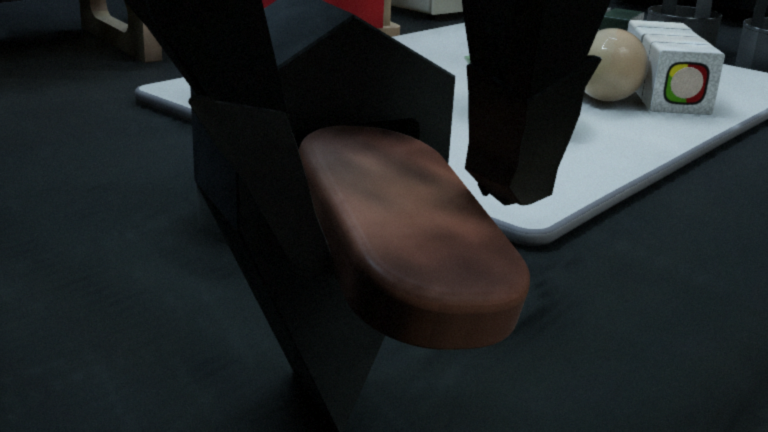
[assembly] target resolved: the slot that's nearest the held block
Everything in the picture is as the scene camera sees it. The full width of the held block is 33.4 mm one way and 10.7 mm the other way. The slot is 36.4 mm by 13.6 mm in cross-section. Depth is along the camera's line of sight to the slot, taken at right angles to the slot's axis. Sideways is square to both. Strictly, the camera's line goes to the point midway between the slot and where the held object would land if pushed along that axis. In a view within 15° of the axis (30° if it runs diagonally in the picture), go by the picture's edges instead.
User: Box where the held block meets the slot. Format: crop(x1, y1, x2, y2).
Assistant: crop(220, 20, 630, 430)
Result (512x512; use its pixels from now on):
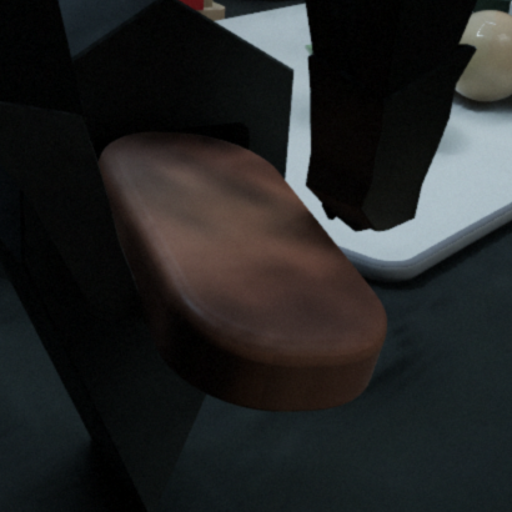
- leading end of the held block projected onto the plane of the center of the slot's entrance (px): (161, 152)
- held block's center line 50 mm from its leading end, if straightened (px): (311, 260)
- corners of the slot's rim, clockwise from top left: (70, 140), (250, 120), (246, 187), (70, 212)
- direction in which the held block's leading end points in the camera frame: [-0.32, -0.52, 0.79]
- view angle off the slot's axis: 32°

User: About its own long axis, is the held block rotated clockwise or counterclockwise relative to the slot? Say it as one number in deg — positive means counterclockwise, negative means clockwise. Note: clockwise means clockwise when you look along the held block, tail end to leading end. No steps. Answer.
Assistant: -7

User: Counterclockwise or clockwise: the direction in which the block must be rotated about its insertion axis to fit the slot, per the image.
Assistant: counterclockwise
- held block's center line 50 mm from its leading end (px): (265, 310)

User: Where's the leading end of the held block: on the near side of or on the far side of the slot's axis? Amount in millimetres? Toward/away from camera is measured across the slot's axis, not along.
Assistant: near side, 2.0 mm

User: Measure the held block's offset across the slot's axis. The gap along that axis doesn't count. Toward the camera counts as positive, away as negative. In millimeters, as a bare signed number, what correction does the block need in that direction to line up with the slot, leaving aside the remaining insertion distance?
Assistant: -2.0
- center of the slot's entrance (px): (162, 165)
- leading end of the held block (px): (165, 154)
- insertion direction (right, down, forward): [-0.46, -0.38, 0.81]

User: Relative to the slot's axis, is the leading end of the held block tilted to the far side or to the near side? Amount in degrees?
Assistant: far side, 1°

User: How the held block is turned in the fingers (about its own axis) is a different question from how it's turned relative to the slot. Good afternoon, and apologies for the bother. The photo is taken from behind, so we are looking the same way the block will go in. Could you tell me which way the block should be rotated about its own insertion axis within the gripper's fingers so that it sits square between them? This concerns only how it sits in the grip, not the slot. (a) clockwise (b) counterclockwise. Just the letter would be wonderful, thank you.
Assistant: b
